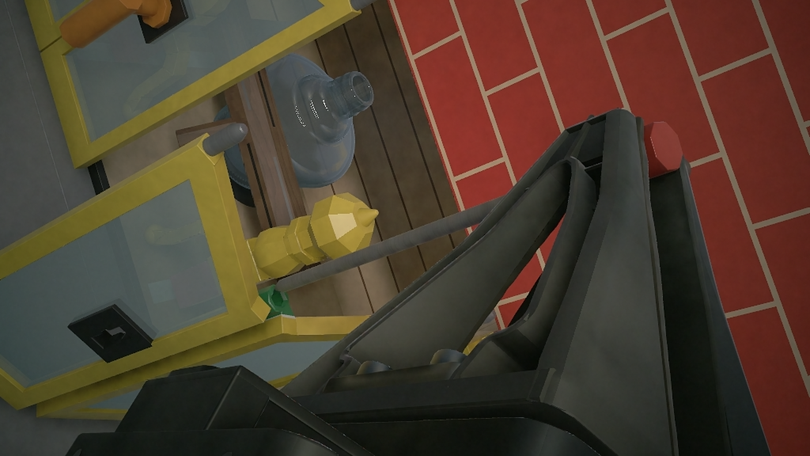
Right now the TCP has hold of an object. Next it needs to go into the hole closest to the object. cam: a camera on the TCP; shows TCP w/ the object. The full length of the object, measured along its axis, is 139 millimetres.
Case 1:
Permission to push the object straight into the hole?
No. Swing the object's back end 16° away from the camera, pivoting on its leading end. Shift the object 3.2 mm down in the image and 1.6 mm away from the camera. Then push it straight in.
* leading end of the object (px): [276, 288]
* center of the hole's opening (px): [279, 298]
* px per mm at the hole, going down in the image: 3.3
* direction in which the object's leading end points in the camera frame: [-0.62, 0.24, 0.75]
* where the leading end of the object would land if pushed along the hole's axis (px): [272, 289]
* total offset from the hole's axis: 3.6 mm
